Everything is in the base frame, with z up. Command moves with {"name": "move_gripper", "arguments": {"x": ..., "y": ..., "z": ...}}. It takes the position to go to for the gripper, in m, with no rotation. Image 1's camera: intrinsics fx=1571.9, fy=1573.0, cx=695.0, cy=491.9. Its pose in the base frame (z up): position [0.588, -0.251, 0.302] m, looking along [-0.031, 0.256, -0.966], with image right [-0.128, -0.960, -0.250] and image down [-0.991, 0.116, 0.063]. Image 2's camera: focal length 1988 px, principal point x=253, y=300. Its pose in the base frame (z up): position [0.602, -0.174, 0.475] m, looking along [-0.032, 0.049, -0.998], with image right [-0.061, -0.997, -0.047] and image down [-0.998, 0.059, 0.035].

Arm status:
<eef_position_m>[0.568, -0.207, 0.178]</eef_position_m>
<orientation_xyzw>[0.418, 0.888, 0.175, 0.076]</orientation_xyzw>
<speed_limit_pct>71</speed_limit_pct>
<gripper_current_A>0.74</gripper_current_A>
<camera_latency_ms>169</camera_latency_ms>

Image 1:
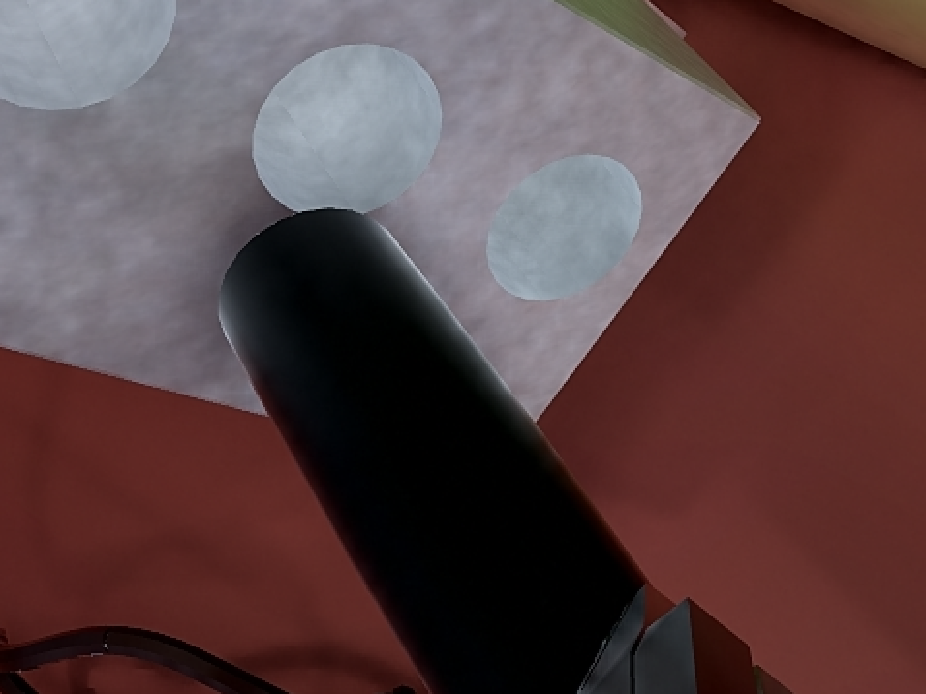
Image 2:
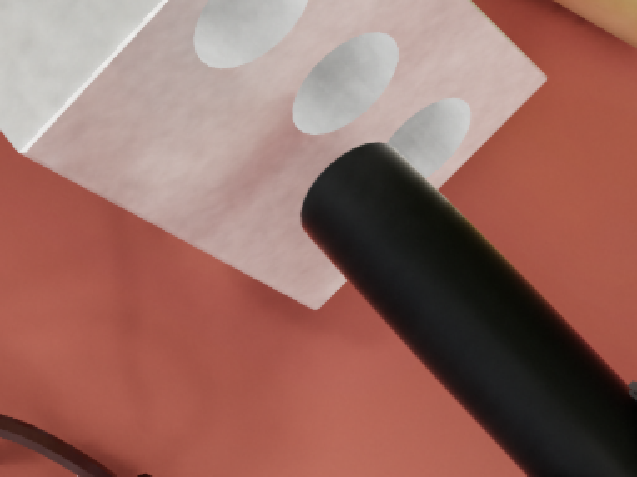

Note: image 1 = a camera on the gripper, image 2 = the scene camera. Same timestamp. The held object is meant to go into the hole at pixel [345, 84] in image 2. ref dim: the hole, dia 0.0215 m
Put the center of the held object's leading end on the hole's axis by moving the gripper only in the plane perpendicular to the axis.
{"name": "move_gripper", "arguments": {"x": 0.573, "y": -0.217, "z": 0.174}}
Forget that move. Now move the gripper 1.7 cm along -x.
{"name": "move_gripper", "arguments": {"x": 0.551, "y": -0.207, "z": 0.178}}
